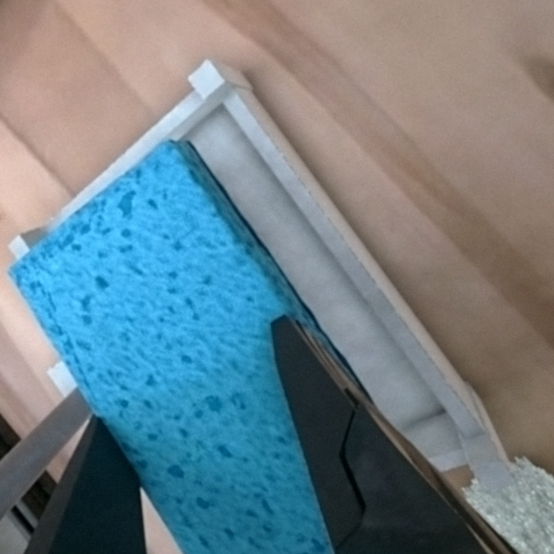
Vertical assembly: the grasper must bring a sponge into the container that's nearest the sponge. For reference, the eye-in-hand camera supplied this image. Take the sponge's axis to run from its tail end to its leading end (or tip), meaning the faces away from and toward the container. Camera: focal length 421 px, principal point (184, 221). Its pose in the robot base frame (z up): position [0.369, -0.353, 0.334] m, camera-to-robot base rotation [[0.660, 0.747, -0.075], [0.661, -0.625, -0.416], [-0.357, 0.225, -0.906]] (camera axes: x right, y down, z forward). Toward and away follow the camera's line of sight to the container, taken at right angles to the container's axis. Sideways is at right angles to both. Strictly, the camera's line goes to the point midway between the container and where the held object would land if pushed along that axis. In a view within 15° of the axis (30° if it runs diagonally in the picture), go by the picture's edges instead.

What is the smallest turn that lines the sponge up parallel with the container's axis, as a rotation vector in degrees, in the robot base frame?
[4, 4, 0]
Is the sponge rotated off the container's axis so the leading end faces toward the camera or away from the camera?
Away
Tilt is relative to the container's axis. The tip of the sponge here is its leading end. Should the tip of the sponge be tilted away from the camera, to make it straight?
No
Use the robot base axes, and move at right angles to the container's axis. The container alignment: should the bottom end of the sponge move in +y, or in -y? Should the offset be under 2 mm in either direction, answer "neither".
-y
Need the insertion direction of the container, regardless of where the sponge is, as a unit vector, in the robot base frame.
[0.00, 0.00, -1.00]
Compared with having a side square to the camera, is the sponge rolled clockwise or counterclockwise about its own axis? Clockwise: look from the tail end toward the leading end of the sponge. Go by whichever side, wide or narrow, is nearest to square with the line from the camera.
Clockwise
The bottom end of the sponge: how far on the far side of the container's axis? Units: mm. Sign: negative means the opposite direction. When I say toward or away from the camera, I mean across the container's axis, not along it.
-4.6
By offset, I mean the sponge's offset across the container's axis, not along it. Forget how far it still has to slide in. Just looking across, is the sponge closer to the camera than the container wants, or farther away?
closer
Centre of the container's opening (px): (227, 329)
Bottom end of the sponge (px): (207, 353)
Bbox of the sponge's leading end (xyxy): [39, 133, 431, 549]
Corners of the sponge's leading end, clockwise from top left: (39, 258), (189, 133), (431, 480), (223, 549)
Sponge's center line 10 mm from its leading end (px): (196, 370)
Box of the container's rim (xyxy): [42, 90, 474, 518]
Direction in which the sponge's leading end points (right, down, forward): [0.35, -0.14, 0.93]
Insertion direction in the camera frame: [0.36, -0.23, 0.91]
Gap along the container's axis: 23.8 mm
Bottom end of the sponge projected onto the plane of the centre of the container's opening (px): (229, 316)
